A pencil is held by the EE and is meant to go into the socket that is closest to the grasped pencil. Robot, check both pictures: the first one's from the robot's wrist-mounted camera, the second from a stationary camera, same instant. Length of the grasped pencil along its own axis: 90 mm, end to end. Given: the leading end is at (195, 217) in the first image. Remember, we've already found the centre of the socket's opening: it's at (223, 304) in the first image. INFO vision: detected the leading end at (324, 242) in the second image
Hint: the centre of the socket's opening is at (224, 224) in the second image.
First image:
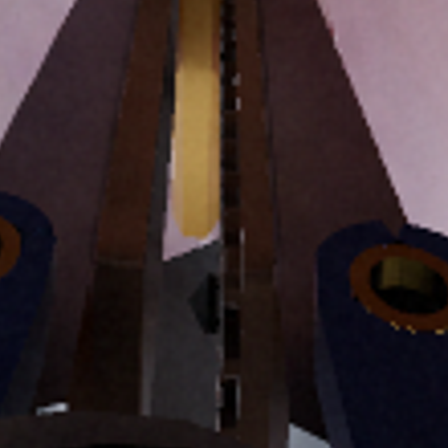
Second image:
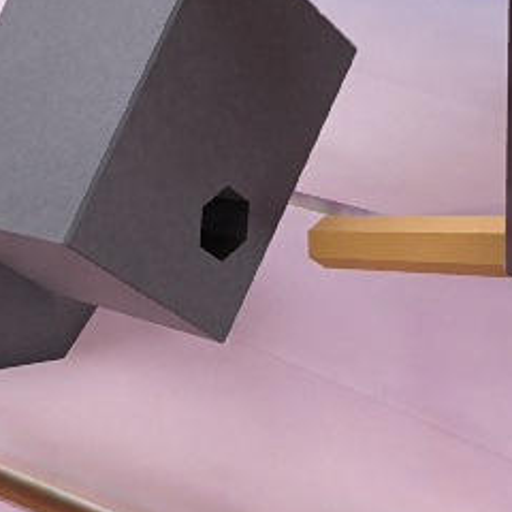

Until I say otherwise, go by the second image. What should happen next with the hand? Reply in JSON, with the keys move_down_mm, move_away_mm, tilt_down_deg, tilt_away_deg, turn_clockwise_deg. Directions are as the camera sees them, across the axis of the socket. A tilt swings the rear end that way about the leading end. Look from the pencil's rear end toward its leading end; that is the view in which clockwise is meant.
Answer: {"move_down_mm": -0.1, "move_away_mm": -5.9, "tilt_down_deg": 6, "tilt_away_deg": 6, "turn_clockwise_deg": 0}

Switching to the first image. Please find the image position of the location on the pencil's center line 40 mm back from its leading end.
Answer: (199, 27)

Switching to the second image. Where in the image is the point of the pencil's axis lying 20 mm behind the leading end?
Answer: (464, 245)

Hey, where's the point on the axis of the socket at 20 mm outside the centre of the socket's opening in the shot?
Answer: (351, 246)

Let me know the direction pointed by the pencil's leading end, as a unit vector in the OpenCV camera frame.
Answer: [-0.47, -0.06, 0.88]

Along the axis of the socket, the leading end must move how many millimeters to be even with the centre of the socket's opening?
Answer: 11.4 mm

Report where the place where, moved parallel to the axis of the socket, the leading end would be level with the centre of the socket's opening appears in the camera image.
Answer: (255, 230)

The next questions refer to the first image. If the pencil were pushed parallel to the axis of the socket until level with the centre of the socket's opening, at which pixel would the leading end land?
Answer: (194, 273)

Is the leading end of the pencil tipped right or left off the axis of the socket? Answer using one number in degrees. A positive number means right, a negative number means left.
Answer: 0

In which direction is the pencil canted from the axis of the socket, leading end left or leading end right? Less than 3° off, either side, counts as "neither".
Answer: neither

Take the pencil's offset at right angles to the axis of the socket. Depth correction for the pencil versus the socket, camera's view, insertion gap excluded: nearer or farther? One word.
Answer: nearer

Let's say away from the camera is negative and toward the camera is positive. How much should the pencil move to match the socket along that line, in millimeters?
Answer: +4.0 mm
